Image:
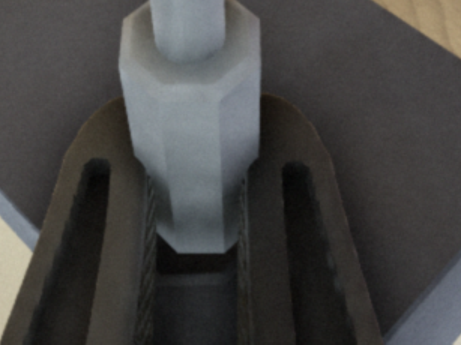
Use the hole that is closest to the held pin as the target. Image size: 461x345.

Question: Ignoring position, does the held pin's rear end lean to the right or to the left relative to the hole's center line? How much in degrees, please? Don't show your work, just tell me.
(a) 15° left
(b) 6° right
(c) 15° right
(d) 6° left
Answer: b
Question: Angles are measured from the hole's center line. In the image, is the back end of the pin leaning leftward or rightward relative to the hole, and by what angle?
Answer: Rightward, 6°
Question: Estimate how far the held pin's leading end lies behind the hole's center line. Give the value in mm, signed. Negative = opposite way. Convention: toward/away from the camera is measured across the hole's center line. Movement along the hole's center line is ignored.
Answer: -3
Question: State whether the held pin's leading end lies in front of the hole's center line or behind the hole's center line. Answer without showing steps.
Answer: in front
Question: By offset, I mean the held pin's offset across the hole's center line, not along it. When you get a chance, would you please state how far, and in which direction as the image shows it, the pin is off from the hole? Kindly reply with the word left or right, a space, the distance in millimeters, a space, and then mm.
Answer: right 1 mm
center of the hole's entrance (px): [192, 205]
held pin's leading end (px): [202, 205]
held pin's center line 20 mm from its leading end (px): [195, 109]
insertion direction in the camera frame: [0.13, 0.62, 0.78]
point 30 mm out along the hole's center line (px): [143, 64]
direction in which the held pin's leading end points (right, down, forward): [0.03, 0.63, 0.77]
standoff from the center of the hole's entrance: 5 mm
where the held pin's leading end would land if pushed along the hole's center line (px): [209, 225]
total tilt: 6°
